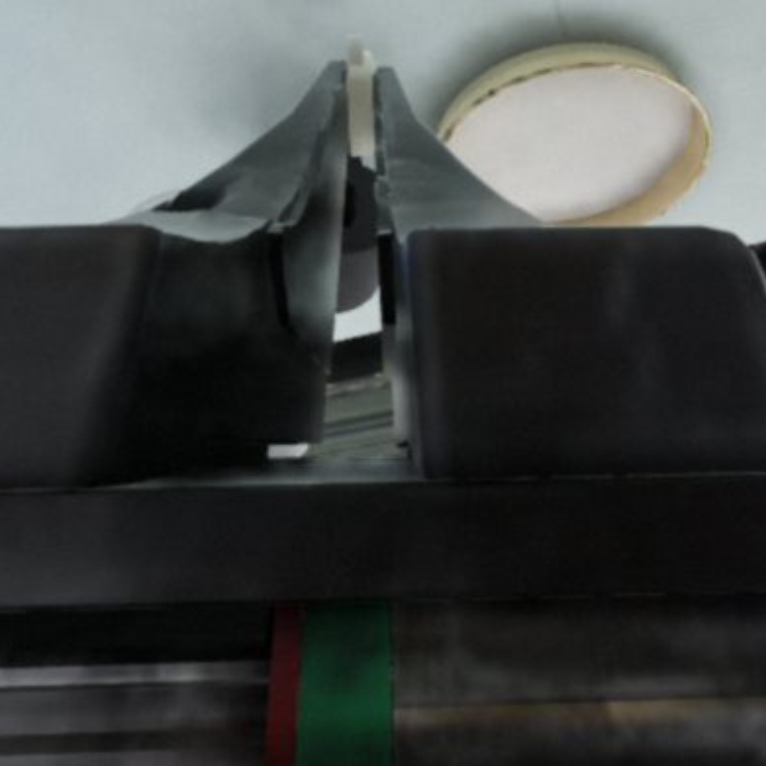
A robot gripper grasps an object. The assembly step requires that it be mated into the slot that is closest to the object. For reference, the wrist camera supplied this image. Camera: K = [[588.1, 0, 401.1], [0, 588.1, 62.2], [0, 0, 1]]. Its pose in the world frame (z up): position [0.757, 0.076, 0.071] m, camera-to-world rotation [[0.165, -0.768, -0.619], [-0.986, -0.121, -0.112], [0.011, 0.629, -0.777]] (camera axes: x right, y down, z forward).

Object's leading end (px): x=362, y=147
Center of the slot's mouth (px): x=343, y=203
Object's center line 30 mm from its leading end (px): x=359, y=47
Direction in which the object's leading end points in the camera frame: [-0.01, 0.86, 0.51]

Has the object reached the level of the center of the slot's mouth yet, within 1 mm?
No
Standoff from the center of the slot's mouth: 22 mm
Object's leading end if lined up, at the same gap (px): x=351, y=151
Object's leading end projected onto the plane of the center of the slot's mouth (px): x=353, y=199

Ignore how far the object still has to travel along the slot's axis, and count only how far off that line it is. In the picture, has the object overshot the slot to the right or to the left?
It has overshot to the right.

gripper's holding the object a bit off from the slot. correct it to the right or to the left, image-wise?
to the left

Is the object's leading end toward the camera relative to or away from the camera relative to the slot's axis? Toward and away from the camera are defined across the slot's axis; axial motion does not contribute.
Away

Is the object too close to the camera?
No.

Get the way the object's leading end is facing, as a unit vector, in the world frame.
[-0.98, -0.15, 0.15]

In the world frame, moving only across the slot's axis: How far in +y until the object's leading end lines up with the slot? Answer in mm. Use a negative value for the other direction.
3

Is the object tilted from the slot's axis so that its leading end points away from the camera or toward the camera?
Toward

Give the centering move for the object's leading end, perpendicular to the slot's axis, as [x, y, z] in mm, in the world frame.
[0.0, 2.8, 2.0]

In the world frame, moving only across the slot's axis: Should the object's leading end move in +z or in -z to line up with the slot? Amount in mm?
+z, 2 mm

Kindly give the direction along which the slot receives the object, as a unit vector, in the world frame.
[-1.00, 0.00, 0.00]

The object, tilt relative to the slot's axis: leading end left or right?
Right

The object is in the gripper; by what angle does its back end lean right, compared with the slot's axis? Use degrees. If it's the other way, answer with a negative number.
-9
